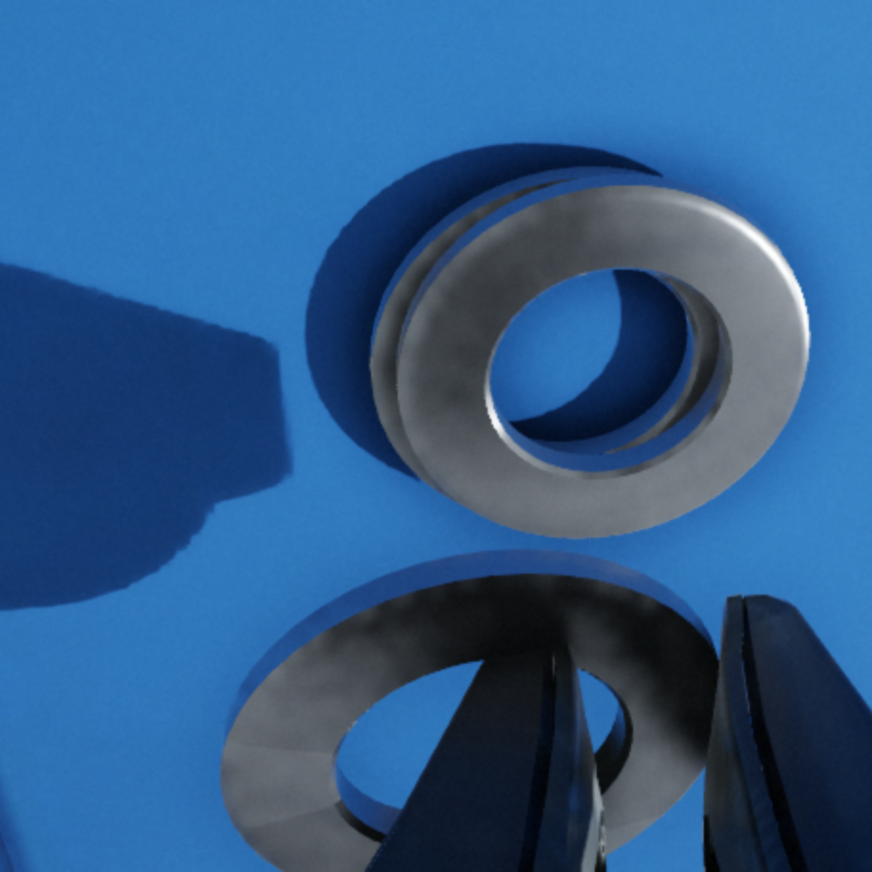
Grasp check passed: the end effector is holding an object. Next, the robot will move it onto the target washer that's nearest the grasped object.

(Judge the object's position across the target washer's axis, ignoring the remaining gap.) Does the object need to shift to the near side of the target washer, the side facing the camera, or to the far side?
near

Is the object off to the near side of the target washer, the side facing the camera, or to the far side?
far

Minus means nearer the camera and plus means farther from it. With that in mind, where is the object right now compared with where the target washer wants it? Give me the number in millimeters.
+7 mm

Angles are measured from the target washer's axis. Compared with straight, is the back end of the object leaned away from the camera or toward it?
Away from the camera

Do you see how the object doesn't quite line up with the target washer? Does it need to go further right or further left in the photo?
It needs to go further right.

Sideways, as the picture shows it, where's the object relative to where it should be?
Too far left
